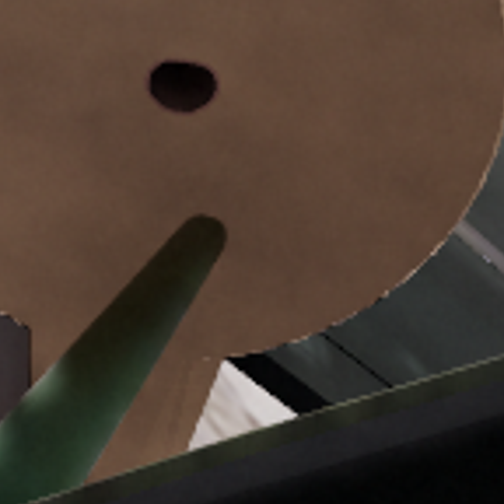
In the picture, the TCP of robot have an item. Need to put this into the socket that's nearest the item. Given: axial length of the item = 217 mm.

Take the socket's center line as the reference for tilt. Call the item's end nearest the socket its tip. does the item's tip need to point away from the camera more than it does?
no

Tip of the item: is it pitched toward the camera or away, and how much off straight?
Away, 11°

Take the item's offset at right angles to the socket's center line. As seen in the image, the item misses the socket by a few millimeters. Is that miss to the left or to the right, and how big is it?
To the right, 1.0 mm

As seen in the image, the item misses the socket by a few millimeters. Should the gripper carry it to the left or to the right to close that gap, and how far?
To the left, 1.0 mm

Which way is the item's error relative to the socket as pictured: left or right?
Right

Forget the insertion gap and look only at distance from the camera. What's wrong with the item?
Too far from the camera.

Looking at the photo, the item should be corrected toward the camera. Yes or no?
Yes

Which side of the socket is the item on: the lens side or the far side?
the far side

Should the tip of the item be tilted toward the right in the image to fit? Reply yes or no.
no

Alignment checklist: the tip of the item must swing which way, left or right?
left
